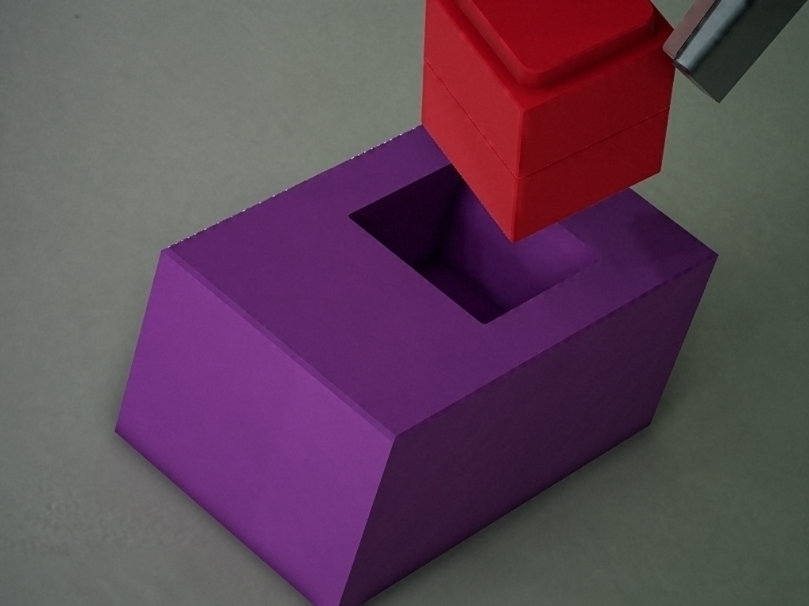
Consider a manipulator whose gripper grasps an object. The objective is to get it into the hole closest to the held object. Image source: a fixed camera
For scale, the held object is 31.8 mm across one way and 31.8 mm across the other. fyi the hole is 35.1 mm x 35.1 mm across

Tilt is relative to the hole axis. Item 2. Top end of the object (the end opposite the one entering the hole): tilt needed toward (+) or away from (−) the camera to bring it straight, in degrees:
-18°
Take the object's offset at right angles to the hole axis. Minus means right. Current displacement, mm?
-5.7 mm
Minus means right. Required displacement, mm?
5.7 mm
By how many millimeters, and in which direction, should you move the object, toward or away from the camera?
2.9 mm away from the camera
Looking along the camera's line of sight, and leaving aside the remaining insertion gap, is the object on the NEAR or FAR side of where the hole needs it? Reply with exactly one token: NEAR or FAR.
NEAR
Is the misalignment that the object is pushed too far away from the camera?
No
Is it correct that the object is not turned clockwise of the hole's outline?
No
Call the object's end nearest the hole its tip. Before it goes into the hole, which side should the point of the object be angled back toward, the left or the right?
It should be angled back toward the left.
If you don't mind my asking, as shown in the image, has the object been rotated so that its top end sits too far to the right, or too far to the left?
Its top end sits 9° too far to the left.
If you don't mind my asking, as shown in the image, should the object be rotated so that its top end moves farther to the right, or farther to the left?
Its top end should move 9° farther to the right.
